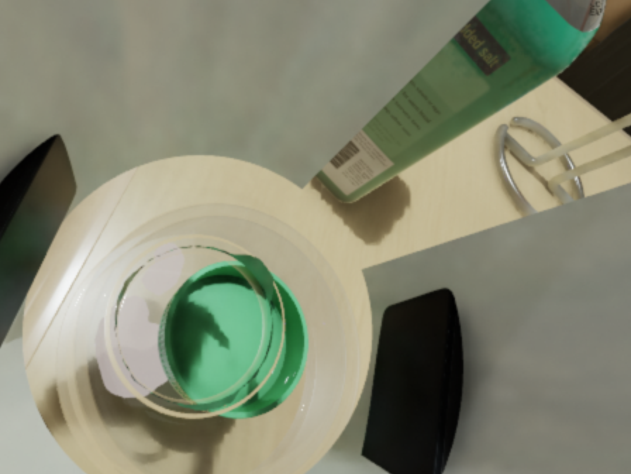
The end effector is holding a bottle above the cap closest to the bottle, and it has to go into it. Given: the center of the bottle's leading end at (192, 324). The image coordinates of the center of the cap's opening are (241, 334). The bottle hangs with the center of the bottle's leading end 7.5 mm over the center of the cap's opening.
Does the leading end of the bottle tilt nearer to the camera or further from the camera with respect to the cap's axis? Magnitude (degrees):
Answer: Further, 13°
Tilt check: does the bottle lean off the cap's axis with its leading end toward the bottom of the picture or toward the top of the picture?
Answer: Up
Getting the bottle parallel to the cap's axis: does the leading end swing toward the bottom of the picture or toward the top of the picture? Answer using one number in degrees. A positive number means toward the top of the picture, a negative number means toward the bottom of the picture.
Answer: -2
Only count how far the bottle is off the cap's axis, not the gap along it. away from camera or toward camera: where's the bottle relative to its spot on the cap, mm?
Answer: toward camera, 19 mm
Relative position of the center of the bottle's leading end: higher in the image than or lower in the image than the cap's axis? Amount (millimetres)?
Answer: Higher, 10 mm
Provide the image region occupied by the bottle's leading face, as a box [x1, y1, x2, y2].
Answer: [118, 253, 262, 399]
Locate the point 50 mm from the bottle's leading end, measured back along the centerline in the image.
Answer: (212, 317)
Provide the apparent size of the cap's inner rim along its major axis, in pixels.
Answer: 148 px
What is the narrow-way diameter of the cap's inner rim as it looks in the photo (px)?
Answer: 132 px
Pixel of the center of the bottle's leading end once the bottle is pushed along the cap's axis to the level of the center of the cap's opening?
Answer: (187, 326)
